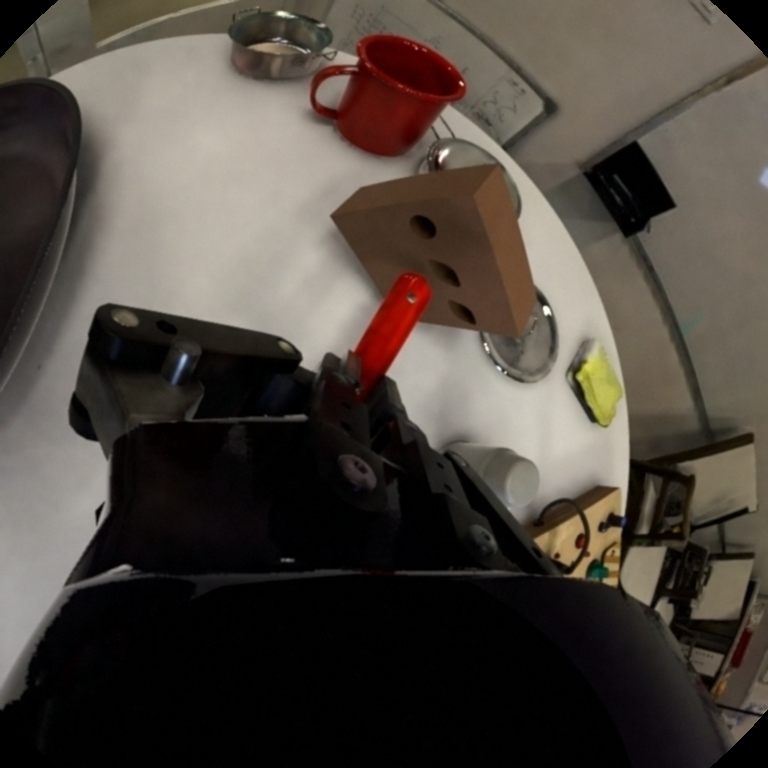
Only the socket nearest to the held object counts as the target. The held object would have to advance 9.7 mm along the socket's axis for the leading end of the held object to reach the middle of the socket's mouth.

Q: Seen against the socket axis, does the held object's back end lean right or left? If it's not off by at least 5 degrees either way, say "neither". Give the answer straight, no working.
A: neither
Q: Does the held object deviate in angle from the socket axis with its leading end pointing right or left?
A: Left
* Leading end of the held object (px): (420, 277)
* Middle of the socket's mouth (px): (444, 273)
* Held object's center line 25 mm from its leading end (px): (398, 314)
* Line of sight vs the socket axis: 51 degrees
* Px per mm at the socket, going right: 1.9
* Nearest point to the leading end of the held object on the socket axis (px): (436, 285)
